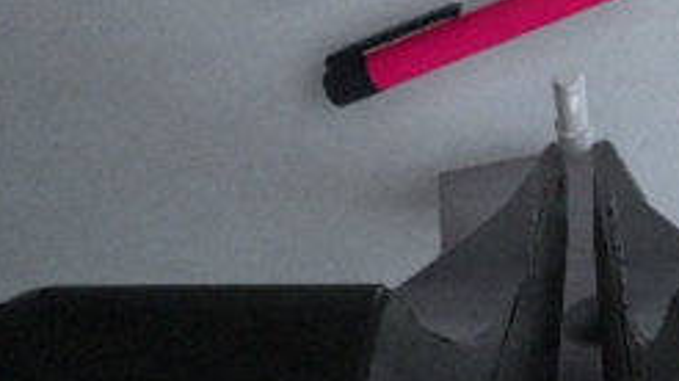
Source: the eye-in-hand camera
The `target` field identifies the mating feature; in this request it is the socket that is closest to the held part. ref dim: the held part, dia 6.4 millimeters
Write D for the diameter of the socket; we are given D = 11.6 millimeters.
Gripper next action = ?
Tilt the held part's back end 26° farther from the camera, pivoting on its leading end. Move the held part 8.1 mm closer to the camera. Then slide it straight in.
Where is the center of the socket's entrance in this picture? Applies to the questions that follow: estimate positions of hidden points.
(598, 319)
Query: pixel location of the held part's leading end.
(577, 156)
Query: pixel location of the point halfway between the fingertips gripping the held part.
(577, 134)
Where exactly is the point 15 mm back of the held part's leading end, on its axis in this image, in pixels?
(570, 104)
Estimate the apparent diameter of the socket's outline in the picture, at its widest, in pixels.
64
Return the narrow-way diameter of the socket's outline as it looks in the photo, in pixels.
43
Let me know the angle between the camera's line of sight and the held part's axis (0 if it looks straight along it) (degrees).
35
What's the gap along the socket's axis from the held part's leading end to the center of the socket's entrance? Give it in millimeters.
29.6 mm
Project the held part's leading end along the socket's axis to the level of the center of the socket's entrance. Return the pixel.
(595, 290)
